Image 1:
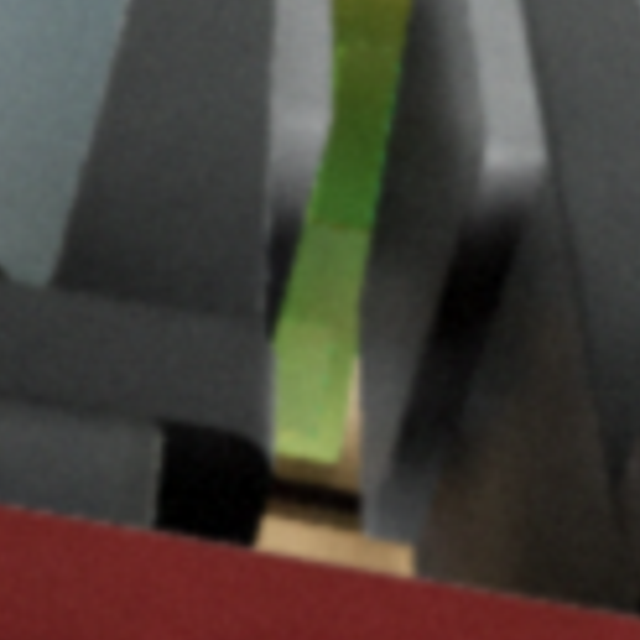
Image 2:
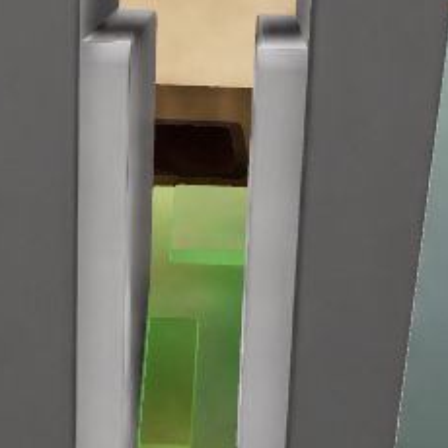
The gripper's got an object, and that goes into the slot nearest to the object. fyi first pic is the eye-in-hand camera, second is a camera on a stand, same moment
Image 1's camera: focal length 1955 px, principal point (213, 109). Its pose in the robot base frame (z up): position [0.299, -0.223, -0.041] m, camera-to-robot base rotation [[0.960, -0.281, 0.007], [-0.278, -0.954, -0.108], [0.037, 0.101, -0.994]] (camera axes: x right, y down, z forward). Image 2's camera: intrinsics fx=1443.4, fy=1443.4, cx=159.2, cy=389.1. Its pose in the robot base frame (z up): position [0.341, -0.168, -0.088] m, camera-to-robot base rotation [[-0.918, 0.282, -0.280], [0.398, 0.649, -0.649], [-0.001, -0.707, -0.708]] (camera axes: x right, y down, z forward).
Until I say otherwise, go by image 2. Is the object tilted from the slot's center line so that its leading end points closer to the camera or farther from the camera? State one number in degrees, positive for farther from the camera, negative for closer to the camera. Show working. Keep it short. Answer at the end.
Leading end at (203, 185)
20 mm back along its center line: (190, 378)
If it were straight, that would be at (189, 345)
The difference has a component of 37.3 px farther from the camera
At about 9.33 px/mm, that's 37.3 / 9.33 = 4.0 mm
Its rear end leans asin(4.0 / 20) = 12° that way, so its leading end points closer to the camera
Answer: -12

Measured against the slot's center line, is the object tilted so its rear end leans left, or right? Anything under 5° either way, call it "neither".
neither

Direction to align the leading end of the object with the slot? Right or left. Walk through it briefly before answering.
Leading end at (203, 185), slot at (175, 148)
Gap along the axis ≈ 1.5 mm
Pushed straight in, it lands at (204, 175)
Its miss has a component of 31.1 px right
Scale that way ≈ 11.64 px/mm
Offset = 31.1 / 11.64 = 2.7 mm
Answer: Left

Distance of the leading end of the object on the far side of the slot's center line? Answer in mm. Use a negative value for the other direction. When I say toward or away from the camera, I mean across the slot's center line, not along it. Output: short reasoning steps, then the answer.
Image 2: leading end at (203, 185), slot at (175, 148)
Image 1: leading end at (271, 452), slot at (308, 494)
Let g be the gap along the axis, d the offset away from image 2's camera, and s the offset to the right in image 2
s ≈ 2.7 mm
In image 2 it looks 2.9 mm out along the axis: 0.58 g + 0.81 d - 0.01 s = 2.9
In image 1 it looks 2.0 mm out along the axis: 0.96 g + 0.27 d - 0.02 s = 2.0
Solving: g = 1.4 mm, d = 2.6 mm
Answer: 2.6

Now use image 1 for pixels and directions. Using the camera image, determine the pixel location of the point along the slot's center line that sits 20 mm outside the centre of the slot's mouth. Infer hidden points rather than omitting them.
(374, 185)

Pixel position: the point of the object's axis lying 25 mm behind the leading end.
(339, 72)

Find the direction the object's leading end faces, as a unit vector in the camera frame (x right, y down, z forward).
[-0.18, 0.98, -0.11]

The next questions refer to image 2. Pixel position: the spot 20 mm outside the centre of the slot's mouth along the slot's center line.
(158, 304)

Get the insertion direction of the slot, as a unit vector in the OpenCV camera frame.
[0.07, -0.71, 0.70]

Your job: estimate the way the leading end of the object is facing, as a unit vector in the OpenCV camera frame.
[0.07, -0.83, 0.55]

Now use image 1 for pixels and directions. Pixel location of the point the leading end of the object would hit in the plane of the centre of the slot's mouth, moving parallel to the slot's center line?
(267, 474)

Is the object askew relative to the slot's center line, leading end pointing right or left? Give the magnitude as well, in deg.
Right, 2°

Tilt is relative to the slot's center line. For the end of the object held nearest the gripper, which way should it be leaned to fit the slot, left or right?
right
